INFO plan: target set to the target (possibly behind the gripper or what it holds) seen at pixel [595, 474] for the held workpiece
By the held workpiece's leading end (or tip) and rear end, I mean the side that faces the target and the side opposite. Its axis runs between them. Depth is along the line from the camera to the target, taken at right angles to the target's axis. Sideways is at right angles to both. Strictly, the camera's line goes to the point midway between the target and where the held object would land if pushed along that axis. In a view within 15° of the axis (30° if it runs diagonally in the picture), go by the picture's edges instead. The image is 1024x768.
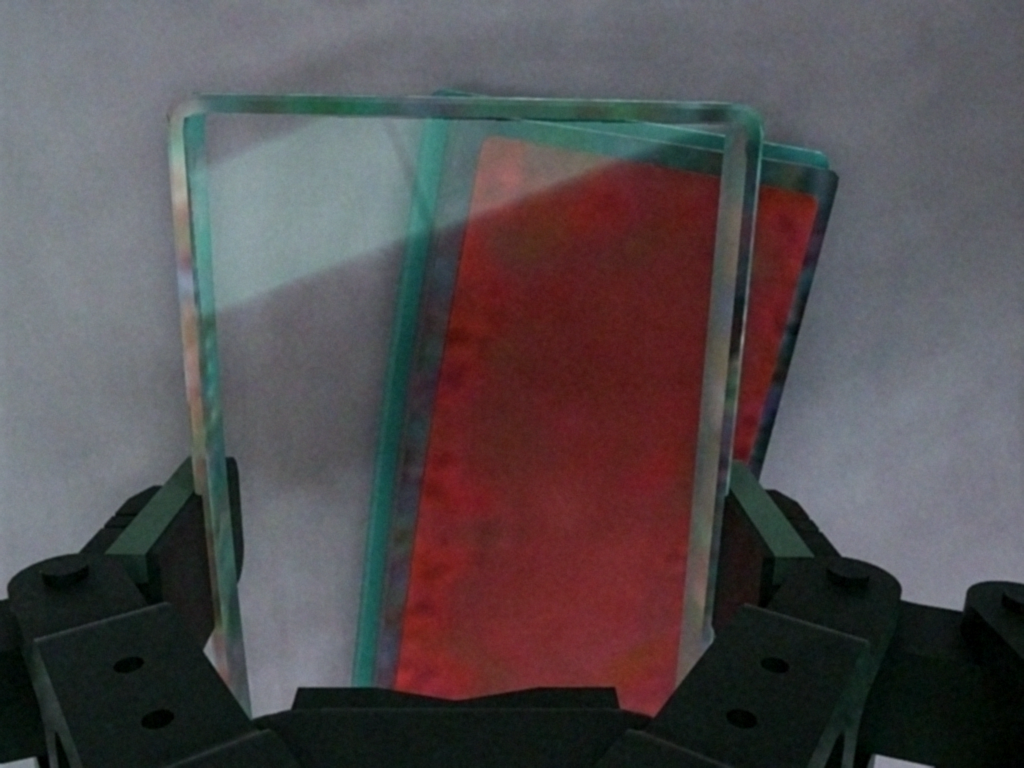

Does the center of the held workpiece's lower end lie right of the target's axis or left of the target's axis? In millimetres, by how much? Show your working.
Leading end at (463, 522), target at (595, 474)
Gap along the axis ≈ 19.6 mm
Pushed straight on, it lands at (441, 468)
Its miss has a component of 129.3 px left
Scale that way ≈ 5.46 px/mm
Offset = 129.3 / 5.46 = 23.7 mm
Final answer: left, 23.7 mm
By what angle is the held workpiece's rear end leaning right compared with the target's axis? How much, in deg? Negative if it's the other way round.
-10
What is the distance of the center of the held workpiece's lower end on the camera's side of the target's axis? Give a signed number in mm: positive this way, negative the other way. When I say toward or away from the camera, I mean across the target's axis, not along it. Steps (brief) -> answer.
Leading end at (463, 522), target at (595, 474)
Gap along the axis ≈ 19.6 mm
Pushed straight on, it lands at (441, 468)
Its miss has a component of 82.9 px toward the camera
Scale that way ≈ 4.74 px/mm
Offset = 82.9 / 4.74 = 17.5 mm
Final answer: +17.5
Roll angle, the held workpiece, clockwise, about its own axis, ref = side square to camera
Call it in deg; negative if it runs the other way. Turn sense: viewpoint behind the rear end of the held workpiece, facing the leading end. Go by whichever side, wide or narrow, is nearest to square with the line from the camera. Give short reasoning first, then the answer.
Across its leading end, its midline runs from (216, 522) to (705, 522)
Square to the camera, that would run from (215, 516) to (704, 527)
So it's rolled about 1° counterclockwise
Final answer: -1
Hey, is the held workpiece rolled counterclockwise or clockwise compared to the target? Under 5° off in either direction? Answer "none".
counterclockwise
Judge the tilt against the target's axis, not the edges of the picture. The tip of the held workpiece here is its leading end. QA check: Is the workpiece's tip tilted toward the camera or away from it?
The tip is tilted 7° away from the camera.
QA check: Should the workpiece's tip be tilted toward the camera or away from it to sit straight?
The tip should be tilted 7° toward the camera.
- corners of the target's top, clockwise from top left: (462, 104), (852, 175), (688, 734), (362, 745)
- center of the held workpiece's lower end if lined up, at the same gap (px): (633, 525)
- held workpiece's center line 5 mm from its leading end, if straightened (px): (470, 537)
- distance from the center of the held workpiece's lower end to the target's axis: 29.5 mm
